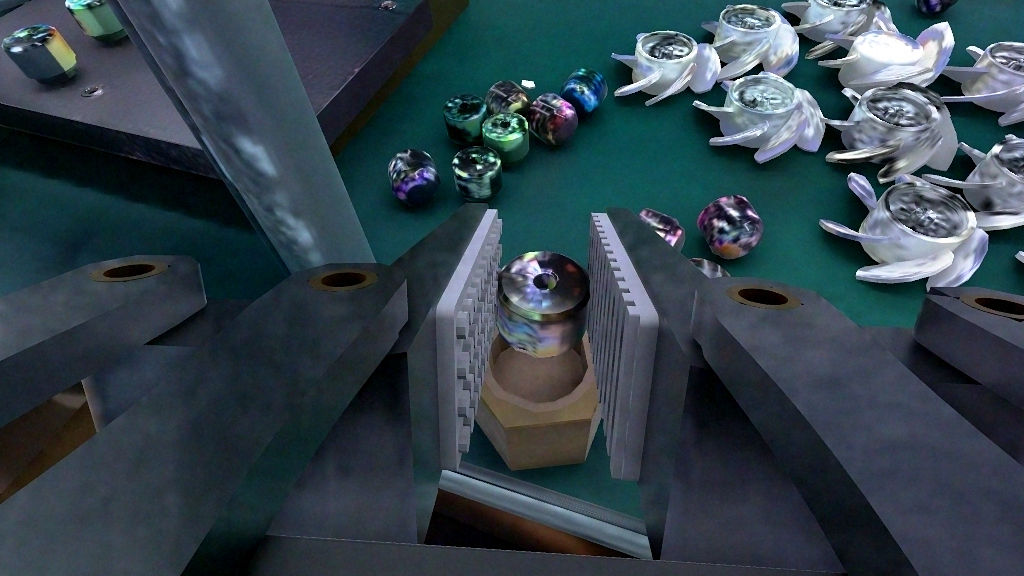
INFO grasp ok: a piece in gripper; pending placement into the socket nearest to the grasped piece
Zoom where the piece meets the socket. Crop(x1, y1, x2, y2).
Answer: crop(440, 250, 690, 500)
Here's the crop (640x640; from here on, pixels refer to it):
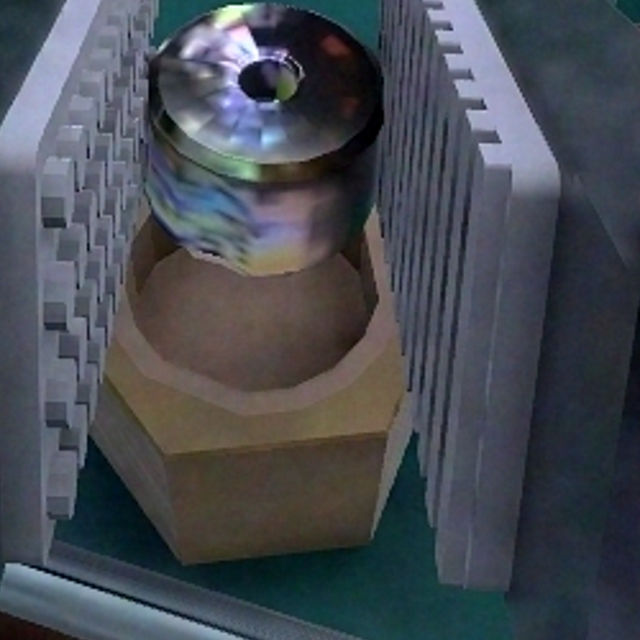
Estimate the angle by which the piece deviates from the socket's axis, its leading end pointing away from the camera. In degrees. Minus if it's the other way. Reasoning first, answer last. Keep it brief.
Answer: If it were straight, the piece would be seen about 31° from end-on
It's seen about 38° from end-on
Its top leans 38 - 31 = 7° away from the camera, so its leading end points towards the camera
Answer: -7
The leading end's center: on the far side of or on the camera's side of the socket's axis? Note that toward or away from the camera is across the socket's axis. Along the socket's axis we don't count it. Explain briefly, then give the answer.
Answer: Leading end at (256, 215), socket at (252, 274)
Gap along the axis ≈ 19.6 mm
Pushed straight in, it lands at (258, 321)
Its miss has a component of 47.7 px towards the camera
Scale that way ≈ 9.12 px/mm
Offset = 47.7 / 9.12 = 5.2 mm
Answer: Camera's side
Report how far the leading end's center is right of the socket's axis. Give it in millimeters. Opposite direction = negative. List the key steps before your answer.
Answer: Leading end at (256, 215), socket at (252, 274)
Gap along the axis ≈ 19.6 mm
Pushed straight in, it lands at (258, 321)
Its miss has a component of 5.1 px right
Scale that way ≈ 10.23 px/mm
Offset = 5.1 / 10.23 = 0.5 mm
Answer: 0.5
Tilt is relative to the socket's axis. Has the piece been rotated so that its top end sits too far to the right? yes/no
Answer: yes
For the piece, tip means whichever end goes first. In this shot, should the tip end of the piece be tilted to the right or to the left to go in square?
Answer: It should be tilted to the right.
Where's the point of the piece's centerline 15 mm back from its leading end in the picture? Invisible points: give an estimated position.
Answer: (266, 95)
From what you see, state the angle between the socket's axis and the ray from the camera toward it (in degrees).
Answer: 29°
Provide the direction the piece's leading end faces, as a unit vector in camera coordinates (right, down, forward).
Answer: [-0.01, 0.68, 0.73]
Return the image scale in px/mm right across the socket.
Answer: 10.1
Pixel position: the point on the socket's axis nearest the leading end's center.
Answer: (249, 164)
